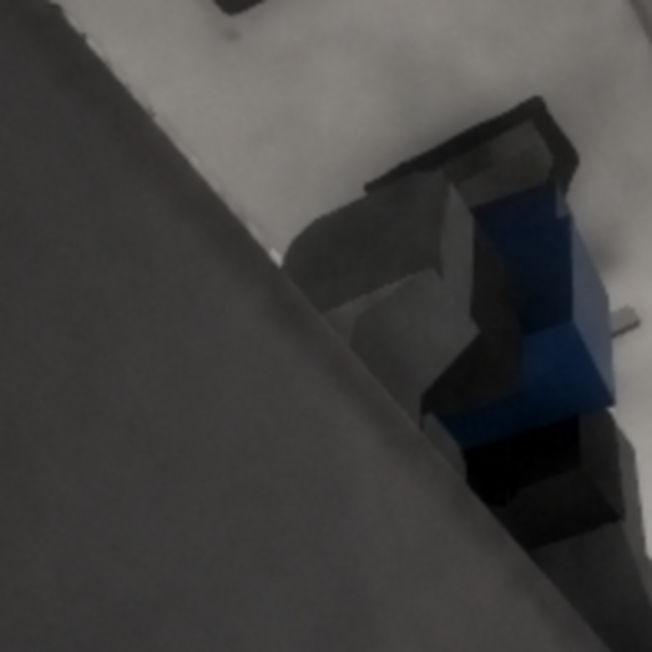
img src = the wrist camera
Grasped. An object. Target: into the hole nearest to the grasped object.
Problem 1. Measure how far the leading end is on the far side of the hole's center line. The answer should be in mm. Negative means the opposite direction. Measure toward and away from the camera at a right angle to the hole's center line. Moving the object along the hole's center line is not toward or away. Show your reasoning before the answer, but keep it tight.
Leading end at (500, 228), hole at (480, 187)
Gap along the axis ≈ 4.7 mm
Pushed straight in, it lands at (497, 205)
Its miss has a component of 19.5 px away from the camera
Scale that way ≈ 7.13 px/mm
Offset = 19.5 / 7.13 = 2.7 mm
=> 2.7
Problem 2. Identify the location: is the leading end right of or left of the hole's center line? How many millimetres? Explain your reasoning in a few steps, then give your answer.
Leading end at (500, 228), hole at (480, 187)
Gap along the axis ≈ 4.7 mm
Pushed straight in, it lands at (497, 205)
Its miss has a component of 15.3 px right
Scale that way ≈ 8.52 px/mm
Offset = 15.3 / 8.52 = 1.8 mm
=> Right, 1.8 mm
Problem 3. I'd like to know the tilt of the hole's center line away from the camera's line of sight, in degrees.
33°
